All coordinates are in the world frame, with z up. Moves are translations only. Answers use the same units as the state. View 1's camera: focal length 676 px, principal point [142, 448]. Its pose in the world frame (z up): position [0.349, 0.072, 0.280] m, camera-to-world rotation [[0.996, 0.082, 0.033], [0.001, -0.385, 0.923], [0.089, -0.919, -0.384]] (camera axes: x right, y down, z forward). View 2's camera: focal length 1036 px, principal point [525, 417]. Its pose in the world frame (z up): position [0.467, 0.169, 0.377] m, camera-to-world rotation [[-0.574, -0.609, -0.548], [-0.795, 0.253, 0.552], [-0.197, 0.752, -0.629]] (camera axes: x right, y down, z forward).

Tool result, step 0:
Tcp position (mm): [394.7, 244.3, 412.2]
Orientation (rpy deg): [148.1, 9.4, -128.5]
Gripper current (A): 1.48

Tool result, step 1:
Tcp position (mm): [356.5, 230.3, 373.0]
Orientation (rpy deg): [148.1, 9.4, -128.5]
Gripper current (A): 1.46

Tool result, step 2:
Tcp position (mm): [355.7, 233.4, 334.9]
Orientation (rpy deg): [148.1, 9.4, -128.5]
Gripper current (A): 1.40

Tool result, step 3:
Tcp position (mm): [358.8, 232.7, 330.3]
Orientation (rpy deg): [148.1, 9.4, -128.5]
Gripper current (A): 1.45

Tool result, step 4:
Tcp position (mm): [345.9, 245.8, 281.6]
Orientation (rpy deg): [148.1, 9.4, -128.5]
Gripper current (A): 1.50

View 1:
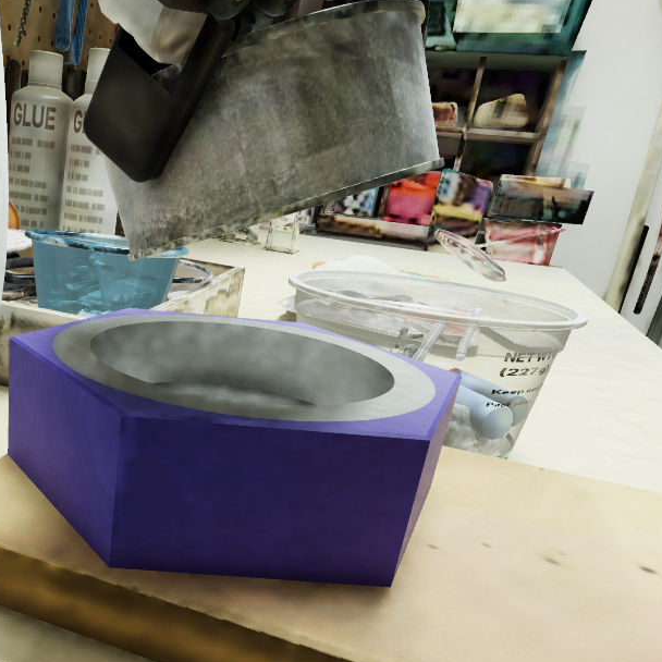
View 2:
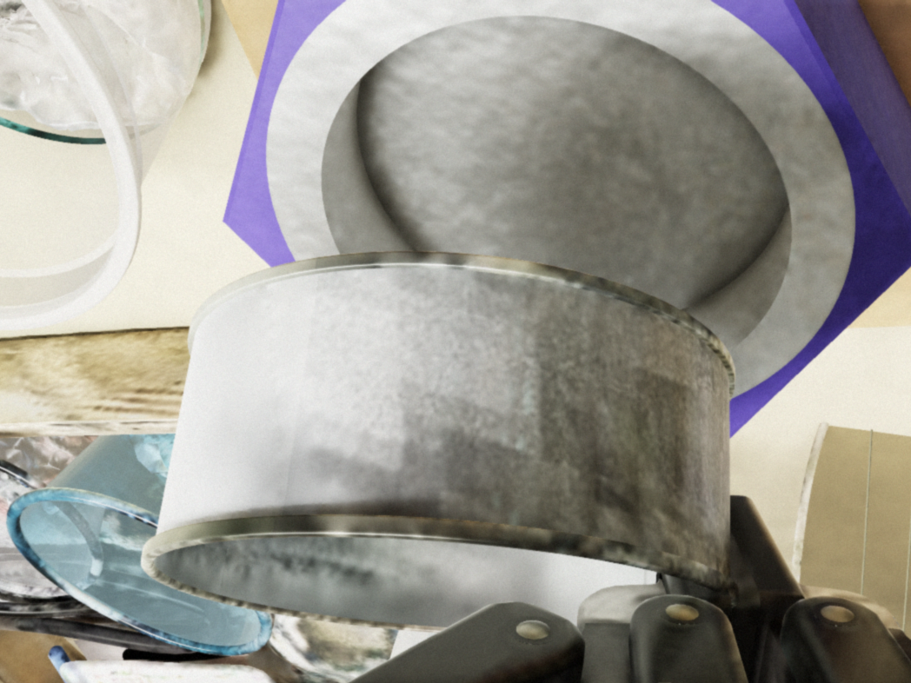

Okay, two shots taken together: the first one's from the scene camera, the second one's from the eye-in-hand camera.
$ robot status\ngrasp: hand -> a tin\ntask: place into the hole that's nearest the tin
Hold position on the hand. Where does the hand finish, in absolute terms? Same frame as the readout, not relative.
[345.9, 245.8, 281.6]
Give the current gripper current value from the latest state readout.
1.50 A
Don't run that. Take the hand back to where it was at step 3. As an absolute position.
[358.8, 232.7, 330.3]
